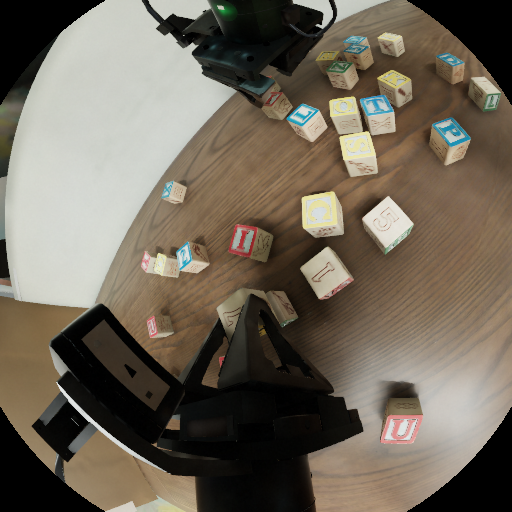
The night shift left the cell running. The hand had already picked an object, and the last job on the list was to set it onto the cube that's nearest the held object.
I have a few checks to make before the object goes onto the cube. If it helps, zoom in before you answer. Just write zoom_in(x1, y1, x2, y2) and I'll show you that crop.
zoom_in(220, 260, 320, 360)
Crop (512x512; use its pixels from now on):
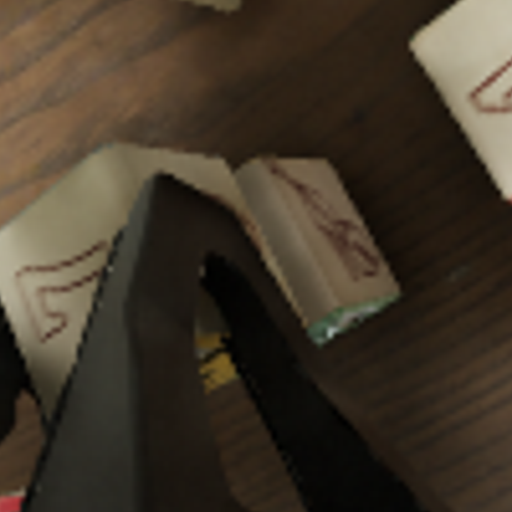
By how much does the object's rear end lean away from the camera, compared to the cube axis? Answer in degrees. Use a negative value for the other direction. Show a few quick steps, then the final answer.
If it were straight, the object would be seen about 33° from end-on
It's seen about 36° from end-on
Its rear end leans 36 - 33 = 3° farther from the camera, so its leading end points closer to the camera
Answer: 3
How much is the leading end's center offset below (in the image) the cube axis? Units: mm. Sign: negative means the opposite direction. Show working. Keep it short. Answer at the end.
Leading end at [202, 288], cube at [228, 275]
Gap along the axis ≈ 11.6 mm
Pushed straight on, it lands at [239, 283]
Its miss has a component of 9.2 px down in the image
Scale that way ≈ 5.83 px/mm
Offset = 9.2 / 5.83 = 1.6 mm
Answer: 1.6
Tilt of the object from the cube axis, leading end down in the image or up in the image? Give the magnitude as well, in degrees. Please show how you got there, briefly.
Leading end at [202, 288]
30 mm back along its center line: [73, 289]
If it were straight, that would be at [82, 304]
The difference has a component of 15.2 px up in the image
At about 7.22 px/mm, that's 15.2 / 7.22 = 2.1 mm
Its rear end leans asin(2.1 / 30) = 4° that way, so its leading end points down in the image
Answer: down, 4 degrees
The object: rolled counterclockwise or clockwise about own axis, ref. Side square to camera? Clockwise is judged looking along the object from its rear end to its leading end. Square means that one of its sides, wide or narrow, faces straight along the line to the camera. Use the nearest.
counterclockwise
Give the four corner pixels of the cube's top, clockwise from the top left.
[133, 239], [251, 156], [335, 313], [205, 389]
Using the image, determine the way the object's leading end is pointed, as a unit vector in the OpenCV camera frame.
[0.60, 0.22, 0.77]
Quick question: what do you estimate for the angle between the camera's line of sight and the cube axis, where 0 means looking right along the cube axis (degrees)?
32 degrees
